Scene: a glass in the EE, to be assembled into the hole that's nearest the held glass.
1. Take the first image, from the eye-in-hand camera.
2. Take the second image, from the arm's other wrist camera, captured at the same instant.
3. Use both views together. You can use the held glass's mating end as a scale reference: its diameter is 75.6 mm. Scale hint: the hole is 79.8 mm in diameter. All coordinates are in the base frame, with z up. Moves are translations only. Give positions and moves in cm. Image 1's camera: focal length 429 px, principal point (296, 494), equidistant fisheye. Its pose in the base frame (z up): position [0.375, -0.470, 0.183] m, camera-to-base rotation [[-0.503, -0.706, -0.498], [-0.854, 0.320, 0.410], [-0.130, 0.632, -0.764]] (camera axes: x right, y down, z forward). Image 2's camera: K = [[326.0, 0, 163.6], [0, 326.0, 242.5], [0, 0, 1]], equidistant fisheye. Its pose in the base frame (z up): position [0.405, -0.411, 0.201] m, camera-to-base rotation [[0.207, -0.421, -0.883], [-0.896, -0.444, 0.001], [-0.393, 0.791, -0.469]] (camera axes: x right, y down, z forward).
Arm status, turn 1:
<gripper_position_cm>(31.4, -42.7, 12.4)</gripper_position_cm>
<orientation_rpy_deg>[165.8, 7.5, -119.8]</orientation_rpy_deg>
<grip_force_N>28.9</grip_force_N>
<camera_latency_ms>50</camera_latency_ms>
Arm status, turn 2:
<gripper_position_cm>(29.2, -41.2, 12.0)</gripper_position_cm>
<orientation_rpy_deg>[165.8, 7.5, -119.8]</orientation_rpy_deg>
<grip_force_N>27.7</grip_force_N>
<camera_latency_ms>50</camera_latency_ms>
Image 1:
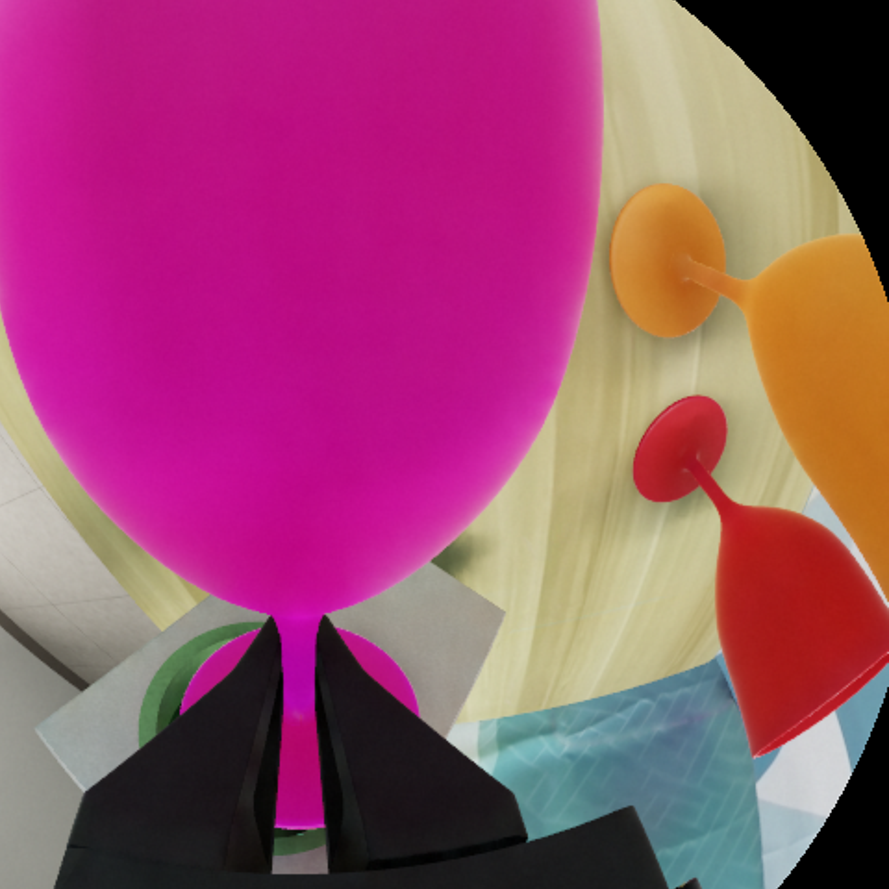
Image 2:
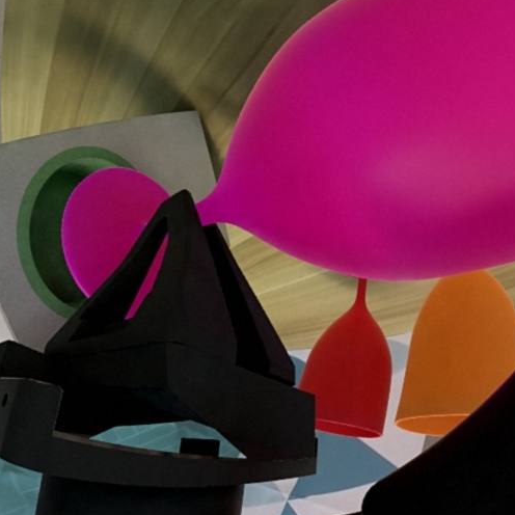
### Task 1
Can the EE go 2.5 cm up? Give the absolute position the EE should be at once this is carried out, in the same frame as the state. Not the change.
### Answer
(29.2, -41.2, 14.5)

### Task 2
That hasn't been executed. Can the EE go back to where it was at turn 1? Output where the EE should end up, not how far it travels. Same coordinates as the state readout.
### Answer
(31.4, -42.7, 12.4)
